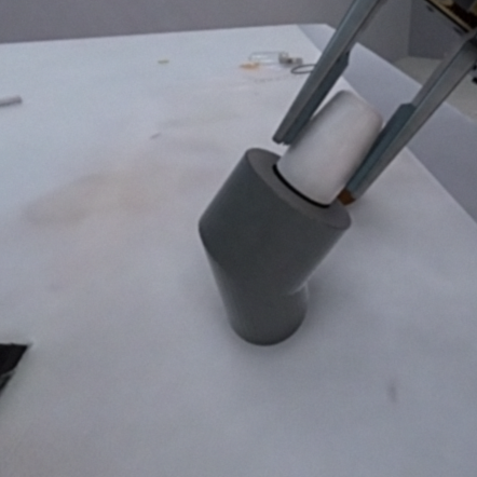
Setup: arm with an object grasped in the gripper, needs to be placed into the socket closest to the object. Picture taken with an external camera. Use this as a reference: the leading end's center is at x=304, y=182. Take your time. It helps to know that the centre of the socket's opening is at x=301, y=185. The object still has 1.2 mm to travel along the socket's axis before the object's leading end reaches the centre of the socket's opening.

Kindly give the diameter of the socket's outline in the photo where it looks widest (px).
71 px

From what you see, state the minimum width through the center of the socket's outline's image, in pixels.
19 px

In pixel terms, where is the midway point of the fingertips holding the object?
x=318, y=164

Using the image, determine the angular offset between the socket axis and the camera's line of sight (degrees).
74°

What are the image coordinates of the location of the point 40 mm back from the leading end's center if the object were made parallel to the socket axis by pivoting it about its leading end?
x=359, y=109

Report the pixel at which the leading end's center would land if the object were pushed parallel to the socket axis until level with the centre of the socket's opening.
x=302, y=184

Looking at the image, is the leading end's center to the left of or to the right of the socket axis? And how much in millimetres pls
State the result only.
Right, 0.1 mm

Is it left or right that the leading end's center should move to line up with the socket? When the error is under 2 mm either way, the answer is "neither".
neither

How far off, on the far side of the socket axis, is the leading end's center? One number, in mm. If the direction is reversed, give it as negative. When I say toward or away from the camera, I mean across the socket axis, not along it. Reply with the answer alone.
2.2

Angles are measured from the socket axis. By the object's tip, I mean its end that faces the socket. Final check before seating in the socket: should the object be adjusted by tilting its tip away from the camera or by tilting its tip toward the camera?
It should be adjusted by tilting its tip 2° toward the camera.

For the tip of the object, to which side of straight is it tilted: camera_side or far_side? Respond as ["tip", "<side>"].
["tip", "far_side"]

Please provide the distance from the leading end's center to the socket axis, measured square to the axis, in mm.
2.2 mm
